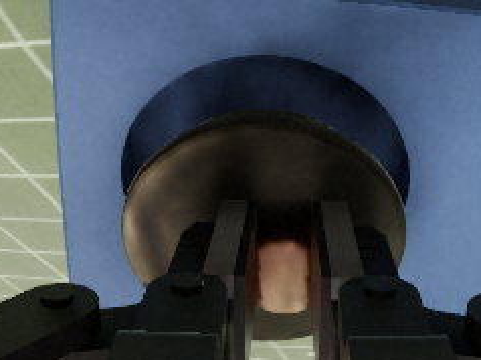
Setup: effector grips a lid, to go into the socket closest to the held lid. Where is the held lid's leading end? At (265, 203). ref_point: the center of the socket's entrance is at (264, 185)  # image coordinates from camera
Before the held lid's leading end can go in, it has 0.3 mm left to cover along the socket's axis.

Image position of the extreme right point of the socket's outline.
(408, 192)
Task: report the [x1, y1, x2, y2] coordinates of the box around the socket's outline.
[120, 55, 410, 290]
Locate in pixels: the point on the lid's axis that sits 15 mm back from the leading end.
(263, 248)
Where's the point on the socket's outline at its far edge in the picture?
(259, 291)
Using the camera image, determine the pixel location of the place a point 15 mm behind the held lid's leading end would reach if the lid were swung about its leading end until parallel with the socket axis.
(263, 247)
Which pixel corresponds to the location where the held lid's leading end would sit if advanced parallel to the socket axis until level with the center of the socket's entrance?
(265, 202)
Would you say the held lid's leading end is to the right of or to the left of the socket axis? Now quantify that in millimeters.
Right, 0.3 mm
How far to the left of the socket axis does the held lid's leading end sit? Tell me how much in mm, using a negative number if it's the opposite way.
-0.3
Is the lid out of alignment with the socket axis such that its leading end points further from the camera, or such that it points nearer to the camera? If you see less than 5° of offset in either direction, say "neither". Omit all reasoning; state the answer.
neither
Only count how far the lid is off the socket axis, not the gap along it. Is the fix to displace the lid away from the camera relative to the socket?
No
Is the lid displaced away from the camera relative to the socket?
Yes
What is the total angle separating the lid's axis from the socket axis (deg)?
0°
